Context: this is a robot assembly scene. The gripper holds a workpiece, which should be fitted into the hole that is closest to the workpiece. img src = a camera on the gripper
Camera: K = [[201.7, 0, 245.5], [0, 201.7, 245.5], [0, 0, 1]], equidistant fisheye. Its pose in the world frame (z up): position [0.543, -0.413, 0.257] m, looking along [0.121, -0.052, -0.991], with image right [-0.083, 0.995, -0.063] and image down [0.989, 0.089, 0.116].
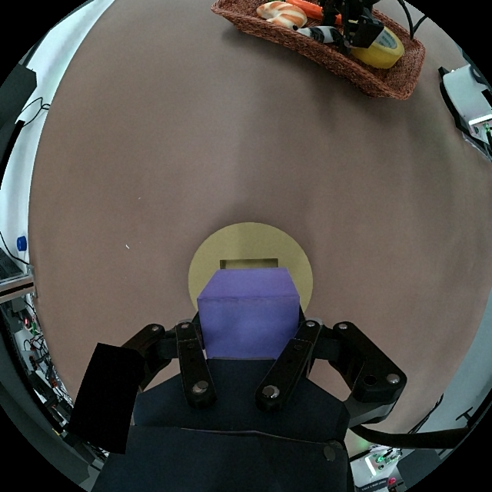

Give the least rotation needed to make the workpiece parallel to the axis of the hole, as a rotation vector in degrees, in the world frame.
[0, -3, 0]
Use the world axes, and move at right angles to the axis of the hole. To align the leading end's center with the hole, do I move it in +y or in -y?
-y
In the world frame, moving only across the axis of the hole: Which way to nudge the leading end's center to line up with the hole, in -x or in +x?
+x
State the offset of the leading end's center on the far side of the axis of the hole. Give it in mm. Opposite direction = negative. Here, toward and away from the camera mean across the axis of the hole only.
-4.9
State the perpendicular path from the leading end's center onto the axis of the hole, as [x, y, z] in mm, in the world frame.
[4.9, -5.0, 0.0]
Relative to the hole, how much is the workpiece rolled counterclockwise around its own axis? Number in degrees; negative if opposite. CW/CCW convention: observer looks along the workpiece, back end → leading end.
1
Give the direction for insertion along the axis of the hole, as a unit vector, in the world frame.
[0.00, 0.00, -1.00]
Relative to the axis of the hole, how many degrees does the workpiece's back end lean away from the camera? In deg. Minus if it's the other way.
3
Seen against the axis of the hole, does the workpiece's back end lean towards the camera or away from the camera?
Away
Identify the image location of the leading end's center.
[253, 300]
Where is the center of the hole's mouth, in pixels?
[249, 287]
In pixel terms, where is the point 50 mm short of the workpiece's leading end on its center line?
[250, 332]
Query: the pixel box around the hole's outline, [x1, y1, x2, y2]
[219, 258, 278, 313]
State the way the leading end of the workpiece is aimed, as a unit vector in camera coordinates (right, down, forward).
[0.07, -0.17, 0.98]
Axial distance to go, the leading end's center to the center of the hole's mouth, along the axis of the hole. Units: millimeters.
Can't tell exactly at this size: probably 41 to 65 mm. A closer look would help.
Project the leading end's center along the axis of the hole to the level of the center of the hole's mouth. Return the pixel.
[254, 283]
